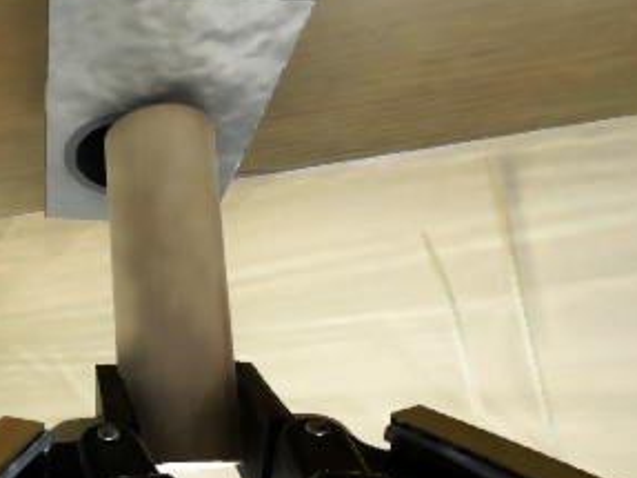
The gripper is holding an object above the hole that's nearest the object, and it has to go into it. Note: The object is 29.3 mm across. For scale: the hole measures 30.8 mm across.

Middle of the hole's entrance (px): [127, 158]
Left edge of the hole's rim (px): [75, 160]
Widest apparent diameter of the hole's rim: 105 px
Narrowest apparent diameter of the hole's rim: 69 px
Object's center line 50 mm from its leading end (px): [170, 311]
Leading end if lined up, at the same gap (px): [127, 166]
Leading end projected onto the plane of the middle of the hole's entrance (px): [158, 126]

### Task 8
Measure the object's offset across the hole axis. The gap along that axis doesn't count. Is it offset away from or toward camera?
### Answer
Toward

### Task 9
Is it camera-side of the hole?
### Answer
Yes.

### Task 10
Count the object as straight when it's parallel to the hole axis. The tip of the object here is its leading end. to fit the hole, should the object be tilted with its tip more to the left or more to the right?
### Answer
right

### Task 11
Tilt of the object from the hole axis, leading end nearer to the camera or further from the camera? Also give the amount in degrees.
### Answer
Nearer, 6.9 degrees

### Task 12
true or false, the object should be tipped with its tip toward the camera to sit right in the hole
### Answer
false
